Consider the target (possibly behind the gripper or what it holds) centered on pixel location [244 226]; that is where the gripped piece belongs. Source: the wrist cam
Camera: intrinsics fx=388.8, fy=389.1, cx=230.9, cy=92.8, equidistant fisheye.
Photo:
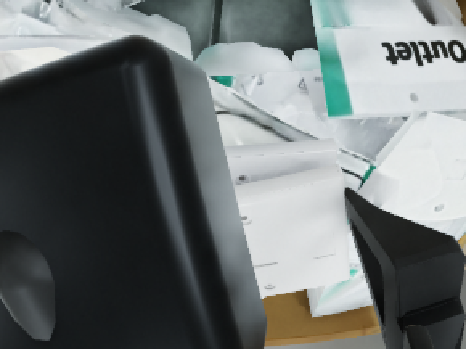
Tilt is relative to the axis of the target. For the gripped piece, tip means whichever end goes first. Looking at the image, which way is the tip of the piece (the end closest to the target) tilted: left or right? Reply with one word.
right
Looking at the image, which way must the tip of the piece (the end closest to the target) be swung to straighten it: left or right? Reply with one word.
left
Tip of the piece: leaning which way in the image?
Right
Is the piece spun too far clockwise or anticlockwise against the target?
anticlockwise
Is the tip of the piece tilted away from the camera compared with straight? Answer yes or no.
no
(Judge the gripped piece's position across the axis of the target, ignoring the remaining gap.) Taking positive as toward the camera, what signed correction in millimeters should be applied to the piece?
+7 mm
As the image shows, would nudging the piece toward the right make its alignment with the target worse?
Yes
